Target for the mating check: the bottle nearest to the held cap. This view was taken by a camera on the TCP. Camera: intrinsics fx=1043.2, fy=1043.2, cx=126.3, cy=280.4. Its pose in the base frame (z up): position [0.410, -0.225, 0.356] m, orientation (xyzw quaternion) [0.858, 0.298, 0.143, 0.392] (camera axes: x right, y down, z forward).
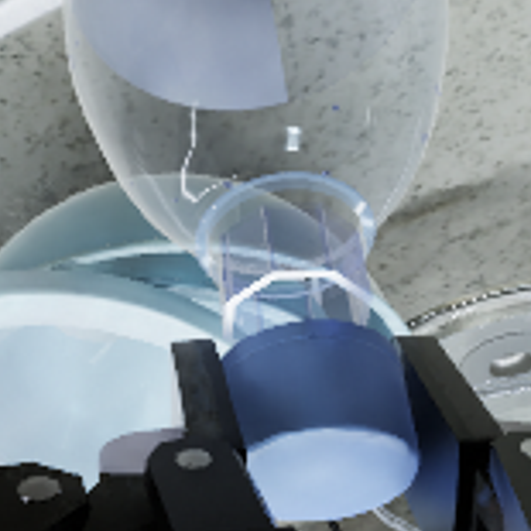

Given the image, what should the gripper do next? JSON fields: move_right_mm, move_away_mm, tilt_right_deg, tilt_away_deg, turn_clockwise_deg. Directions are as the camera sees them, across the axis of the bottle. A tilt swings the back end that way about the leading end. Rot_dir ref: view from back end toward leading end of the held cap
{"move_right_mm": -0.1, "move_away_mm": -5.6, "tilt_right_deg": 0, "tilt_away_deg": -1, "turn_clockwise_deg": 0}

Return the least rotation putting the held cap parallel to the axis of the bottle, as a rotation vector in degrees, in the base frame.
[-1, -1, 0]

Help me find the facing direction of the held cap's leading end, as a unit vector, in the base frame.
[-0.01, 0.01, -1.00]

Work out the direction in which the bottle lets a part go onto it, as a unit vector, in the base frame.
[0.00, 0.00, -1.00]

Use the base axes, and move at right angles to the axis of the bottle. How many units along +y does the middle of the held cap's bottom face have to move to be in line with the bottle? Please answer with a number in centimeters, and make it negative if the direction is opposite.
0.4

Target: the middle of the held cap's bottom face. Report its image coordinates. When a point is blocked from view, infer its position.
(305, 375)

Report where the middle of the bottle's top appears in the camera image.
(296, 319)

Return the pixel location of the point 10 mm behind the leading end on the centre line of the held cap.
(313, 429)

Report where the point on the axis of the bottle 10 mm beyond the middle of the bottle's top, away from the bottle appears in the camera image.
(304, 369)

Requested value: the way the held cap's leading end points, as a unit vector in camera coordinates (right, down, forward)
[-0.02, -0.77, 0.64]

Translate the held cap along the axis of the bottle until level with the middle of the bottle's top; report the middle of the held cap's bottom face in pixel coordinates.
(299, 339)

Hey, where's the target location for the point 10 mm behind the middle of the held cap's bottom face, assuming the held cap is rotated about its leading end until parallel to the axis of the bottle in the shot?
(313, 428)
